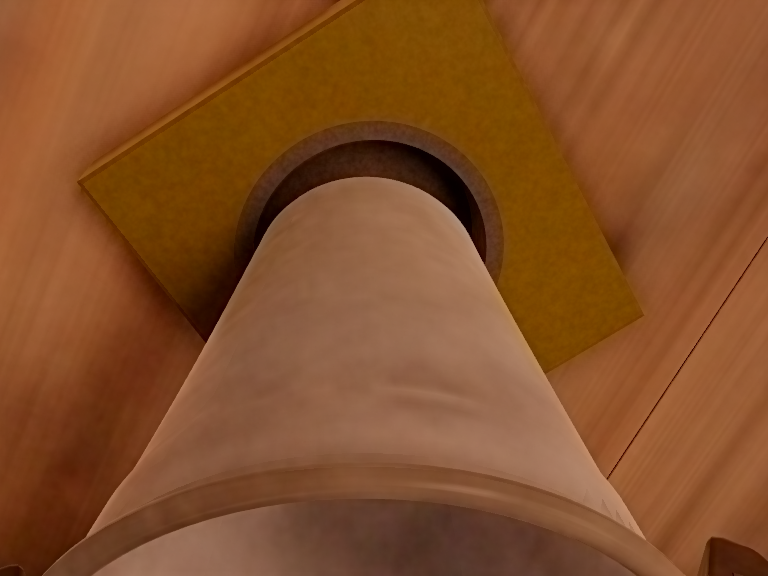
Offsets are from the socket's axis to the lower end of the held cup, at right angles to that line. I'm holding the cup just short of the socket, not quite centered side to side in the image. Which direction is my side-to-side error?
Leftward.
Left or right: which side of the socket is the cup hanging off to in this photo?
left
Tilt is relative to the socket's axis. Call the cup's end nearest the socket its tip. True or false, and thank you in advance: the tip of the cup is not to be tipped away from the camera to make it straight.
False
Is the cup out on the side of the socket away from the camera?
No
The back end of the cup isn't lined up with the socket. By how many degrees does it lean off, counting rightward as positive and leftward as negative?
-10°
